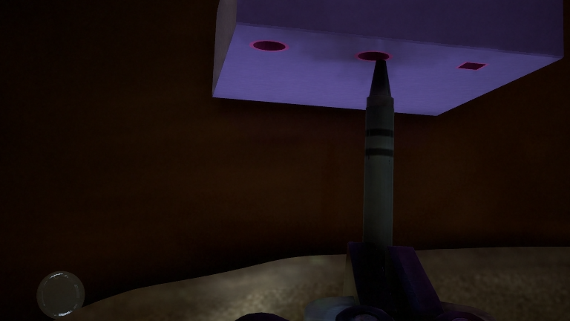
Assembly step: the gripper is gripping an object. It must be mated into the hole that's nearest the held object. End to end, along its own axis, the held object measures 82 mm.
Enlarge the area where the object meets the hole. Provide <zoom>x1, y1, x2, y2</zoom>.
<zoom>300, 10, 430, 140</zoom>
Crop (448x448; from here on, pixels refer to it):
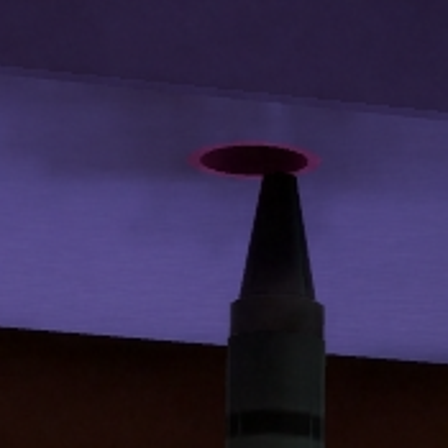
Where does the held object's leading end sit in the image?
(279, 171)
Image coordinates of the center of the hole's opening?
(254, 161)
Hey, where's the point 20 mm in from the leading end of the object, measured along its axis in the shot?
(275, 400)
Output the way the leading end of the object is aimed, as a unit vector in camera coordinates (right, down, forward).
[0.05, -0.97, 0.22]
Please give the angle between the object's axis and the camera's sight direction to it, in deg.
68°
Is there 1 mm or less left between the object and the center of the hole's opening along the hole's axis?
yes
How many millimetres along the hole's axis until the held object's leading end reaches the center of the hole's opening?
0.6 mm
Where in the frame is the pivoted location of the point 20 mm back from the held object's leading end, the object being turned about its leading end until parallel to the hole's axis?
(274, 405)
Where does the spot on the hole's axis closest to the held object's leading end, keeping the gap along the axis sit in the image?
(253, 167)
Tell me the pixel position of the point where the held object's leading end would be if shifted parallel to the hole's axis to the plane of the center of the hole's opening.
(280, 164)
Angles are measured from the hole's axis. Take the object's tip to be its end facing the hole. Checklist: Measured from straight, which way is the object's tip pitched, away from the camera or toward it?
The tip is pitched 5° away from the camera.
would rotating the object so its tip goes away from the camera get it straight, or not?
no
